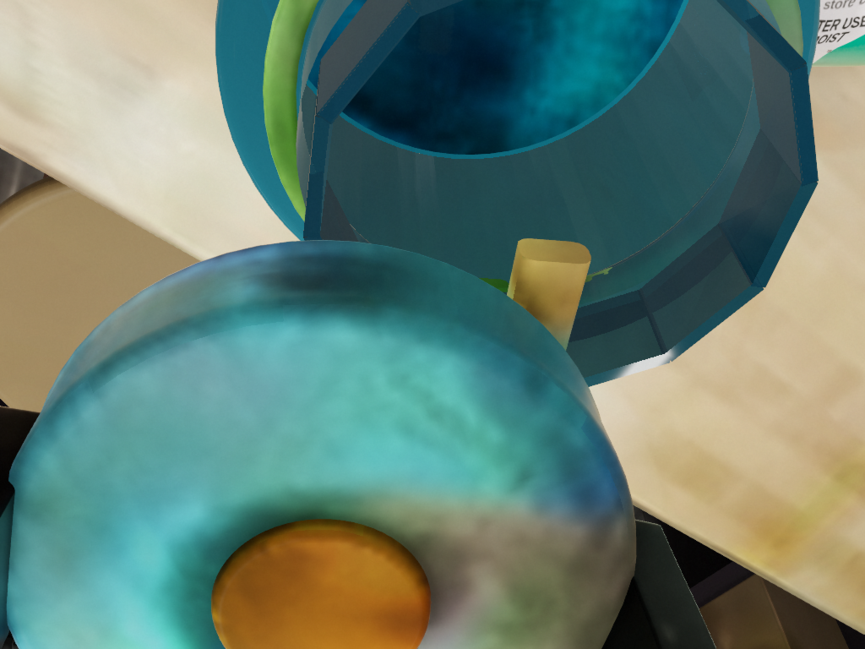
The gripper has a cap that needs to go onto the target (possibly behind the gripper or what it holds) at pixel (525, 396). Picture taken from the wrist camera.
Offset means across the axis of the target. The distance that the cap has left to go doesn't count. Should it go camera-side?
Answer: Yes.

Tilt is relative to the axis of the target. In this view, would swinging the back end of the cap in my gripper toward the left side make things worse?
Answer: No

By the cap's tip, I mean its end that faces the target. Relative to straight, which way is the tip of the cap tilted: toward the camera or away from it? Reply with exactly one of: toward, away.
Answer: away

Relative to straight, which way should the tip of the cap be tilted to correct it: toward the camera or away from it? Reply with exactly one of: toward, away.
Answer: toward

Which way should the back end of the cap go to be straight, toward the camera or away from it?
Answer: Away from the camera, by 13°.

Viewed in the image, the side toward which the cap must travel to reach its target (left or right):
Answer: Right

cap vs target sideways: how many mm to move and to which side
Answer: 26.4 mm, right
